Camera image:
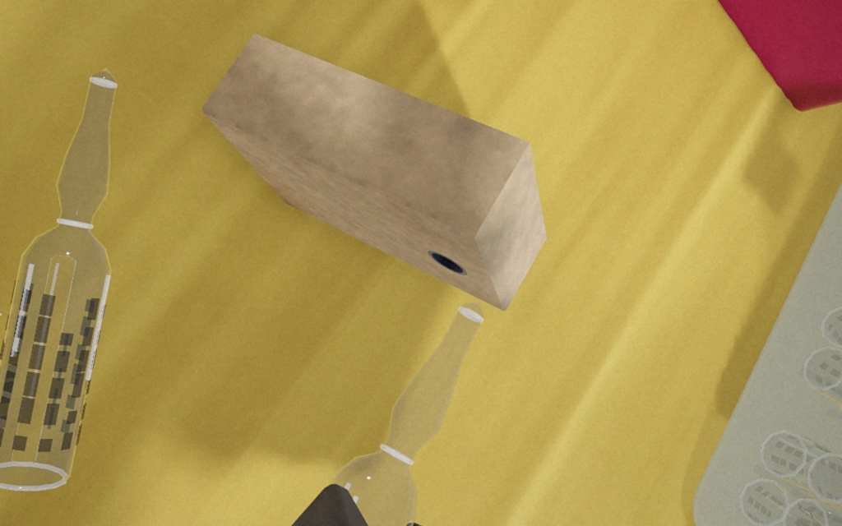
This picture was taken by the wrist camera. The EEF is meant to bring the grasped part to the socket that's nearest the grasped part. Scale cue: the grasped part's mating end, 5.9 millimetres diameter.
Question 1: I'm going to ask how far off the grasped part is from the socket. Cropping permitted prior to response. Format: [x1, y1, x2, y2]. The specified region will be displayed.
[370, 200, 660, 490]
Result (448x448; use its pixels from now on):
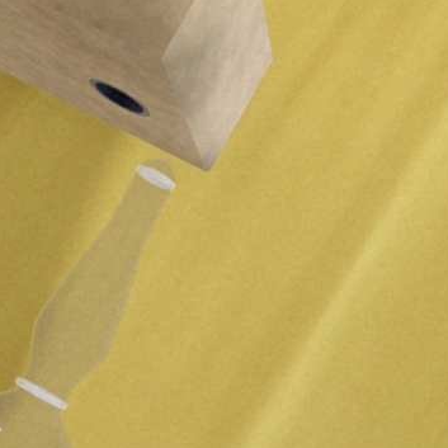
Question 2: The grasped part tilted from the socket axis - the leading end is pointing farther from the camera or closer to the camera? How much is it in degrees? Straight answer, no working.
0 degrees
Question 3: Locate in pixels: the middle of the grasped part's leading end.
(166, 156)
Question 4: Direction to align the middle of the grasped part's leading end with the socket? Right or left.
left
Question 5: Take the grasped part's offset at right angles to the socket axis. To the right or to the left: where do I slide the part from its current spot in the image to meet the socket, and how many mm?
To the left, 9 mm
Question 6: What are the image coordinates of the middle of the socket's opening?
(119, 97)
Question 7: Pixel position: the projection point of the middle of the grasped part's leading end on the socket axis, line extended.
(103, 125)
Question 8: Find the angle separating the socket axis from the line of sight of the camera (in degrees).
77 degrees
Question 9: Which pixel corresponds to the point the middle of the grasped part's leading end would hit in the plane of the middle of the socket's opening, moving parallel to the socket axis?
(183, 127)
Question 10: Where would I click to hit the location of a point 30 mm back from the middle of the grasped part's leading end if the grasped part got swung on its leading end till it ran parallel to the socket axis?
(43, 374)
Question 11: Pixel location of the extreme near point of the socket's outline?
(121, 91)
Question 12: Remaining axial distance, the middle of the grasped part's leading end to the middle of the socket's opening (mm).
4 mm
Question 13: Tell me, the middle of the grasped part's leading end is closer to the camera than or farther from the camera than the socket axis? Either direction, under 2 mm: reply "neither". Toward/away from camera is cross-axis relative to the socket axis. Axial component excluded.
closer
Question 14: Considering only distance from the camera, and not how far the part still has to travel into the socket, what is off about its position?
It is too close to the camera
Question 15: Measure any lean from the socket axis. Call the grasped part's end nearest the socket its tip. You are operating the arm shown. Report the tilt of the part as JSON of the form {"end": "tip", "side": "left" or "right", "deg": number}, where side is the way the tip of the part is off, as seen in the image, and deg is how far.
{"end": "tip", "side": "left", "deg": 2}
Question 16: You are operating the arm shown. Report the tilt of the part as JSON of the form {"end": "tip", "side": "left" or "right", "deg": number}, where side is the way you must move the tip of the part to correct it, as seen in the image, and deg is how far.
{"end": "tip", "side": "right", "deg": 2}
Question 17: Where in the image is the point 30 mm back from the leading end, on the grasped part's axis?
(49, 377)
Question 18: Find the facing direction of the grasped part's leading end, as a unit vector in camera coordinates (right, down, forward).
[0.47, -0.86, 0.20]
